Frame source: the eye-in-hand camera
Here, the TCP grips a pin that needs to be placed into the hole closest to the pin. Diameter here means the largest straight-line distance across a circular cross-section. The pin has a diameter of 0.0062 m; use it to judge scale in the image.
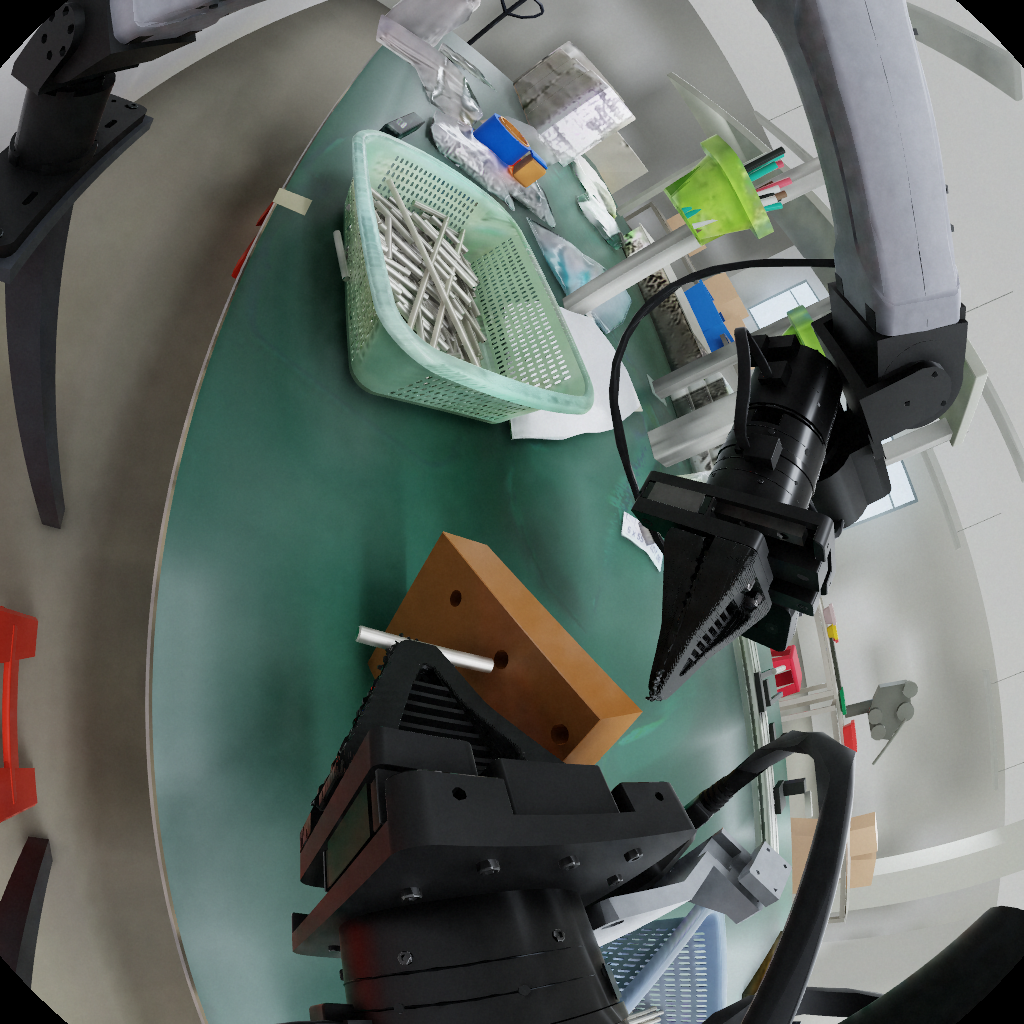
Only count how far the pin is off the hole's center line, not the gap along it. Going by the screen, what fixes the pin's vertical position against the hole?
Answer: Bring it higher
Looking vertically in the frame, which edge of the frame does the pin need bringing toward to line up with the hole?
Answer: The top edge
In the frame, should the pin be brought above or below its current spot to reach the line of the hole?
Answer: Above
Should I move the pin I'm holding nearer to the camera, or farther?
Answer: I should move it nearer.
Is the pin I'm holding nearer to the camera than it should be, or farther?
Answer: It's farther than it should be.
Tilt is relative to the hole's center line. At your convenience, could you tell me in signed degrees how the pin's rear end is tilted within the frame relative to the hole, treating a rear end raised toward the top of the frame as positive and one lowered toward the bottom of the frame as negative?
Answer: +8°
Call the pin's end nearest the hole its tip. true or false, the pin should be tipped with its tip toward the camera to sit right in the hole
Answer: false
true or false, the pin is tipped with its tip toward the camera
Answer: true
